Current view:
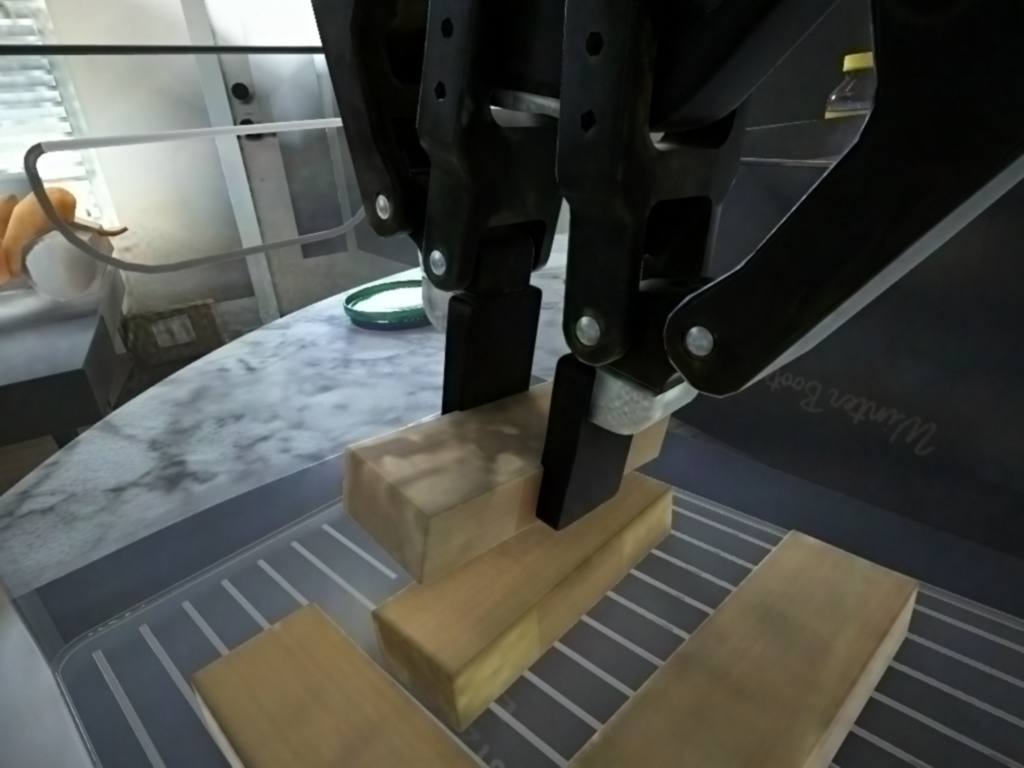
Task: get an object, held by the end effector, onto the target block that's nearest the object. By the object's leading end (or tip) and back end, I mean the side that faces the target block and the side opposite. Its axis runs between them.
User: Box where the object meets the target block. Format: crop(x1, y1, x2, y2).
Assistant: crop(130, 158, 740, 768)
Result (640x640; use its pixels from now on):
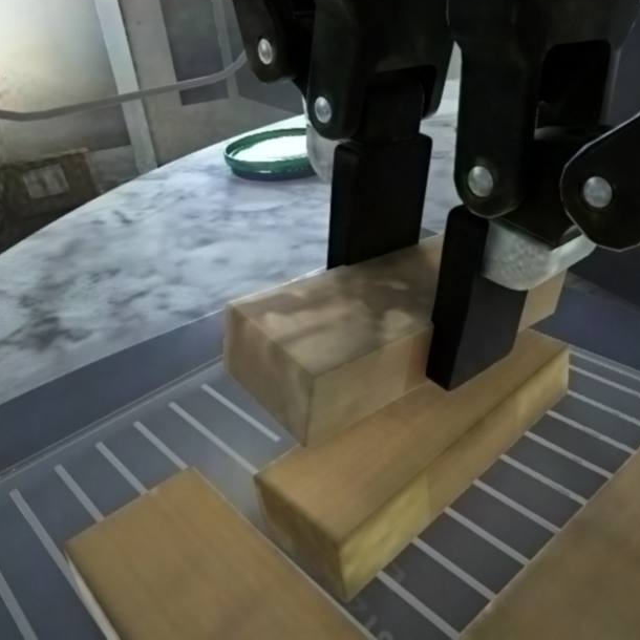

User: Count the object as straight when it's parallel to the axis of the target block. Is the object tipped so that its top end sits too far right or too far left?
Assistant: right

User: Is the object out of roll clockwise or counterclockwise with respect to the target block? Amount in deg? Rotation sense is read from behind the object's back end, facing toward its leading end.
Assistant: clockwise, 1.4°

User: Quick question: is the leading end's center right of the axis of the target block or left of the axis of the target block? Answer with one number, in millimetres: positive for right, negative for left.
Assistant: -2.9

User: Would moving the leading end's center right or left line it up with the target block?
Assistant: right

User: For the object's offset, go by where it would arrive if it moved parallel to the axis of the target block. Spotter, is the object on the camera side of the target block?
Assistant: No

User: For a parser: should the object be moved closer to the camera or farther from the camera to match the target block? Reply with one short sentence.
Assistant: It should be moved closer to the camera.

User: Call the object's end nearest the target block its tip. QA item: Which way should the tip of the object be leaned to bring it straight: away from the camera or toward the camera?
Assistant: The tip should be leaned 2.1° toward the camera.

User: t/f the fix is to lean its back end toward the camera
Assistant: false

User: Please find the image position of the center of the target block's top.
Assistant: (428, 402)

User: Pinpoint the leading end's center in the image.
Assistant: (410, 337)

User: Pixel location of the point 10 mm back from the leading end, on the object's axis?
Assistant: (418, 297)

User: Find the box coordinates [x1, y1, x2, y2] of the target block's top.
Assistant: [248, 310, 572, 549]

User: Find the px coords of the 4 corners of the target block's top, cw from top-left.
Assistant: (248, 475), (485, 310), (572, 343), (337, 549)

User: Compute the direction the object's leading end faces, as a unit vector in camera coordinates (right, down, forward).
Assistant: [-0.15, 0.89, 0.43]

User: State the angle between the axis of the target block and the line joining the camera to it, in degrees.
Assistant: 51.4°

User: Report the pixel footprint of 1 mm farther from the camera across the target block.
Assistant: 3.0

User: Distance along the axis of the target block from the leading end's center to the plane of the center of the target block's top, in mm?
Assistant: 14.6 mm
